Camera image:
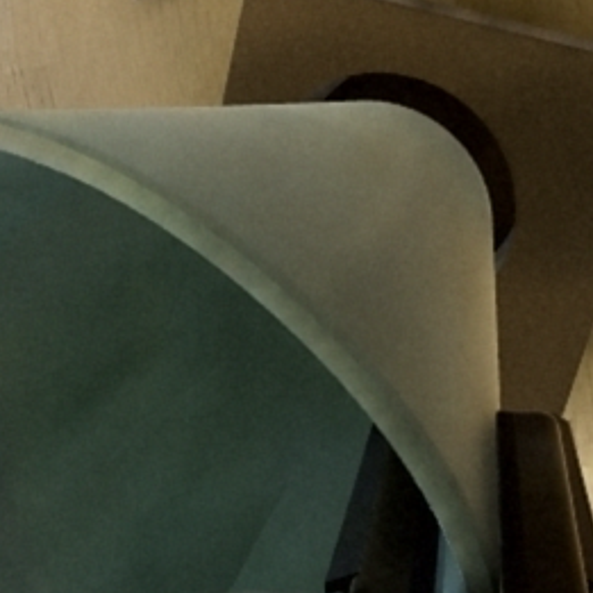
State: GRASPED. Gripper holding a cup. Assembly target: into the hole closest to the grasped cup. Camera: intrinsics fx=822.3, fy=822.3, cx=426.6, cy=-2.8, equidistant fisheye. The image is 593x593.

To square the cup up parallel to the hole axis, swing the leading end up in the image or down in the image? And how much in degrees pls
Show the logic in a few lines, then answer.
Leading end at (373, 217)
50 mm back along its center line: (299, 296)
If it were straight, that would be at (301, 292)
The difference has a component of 3.9 px down in the image
At about 5.37 px/mm, that's 3.9 / 5.37 = 0.7 mm
Its back end leans asin(0.7 / 50) = 1° that way, so its leading end points up in the image
Answer: 1 deg down
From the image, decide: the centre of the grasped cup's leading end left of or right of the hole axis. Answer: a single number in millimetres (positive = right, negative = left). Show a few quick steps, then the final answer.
Leading end at (373, 217), hole at (381, 204)
Gap along the axis ≈ 19.5 mm
Pushed straight in, it lands at (392, 197)
Its miss has a component of 10.9 px right
Scale that way ≈ 3.89 px/mm
Offset = 10.9 / 3.89 = 2.8 mm
Answer: 2.8
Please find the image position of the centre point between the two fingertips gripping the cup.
(469, 484)
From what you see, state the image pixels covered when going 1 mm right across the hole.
3.9
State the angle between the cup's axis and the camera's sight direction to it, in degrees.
22
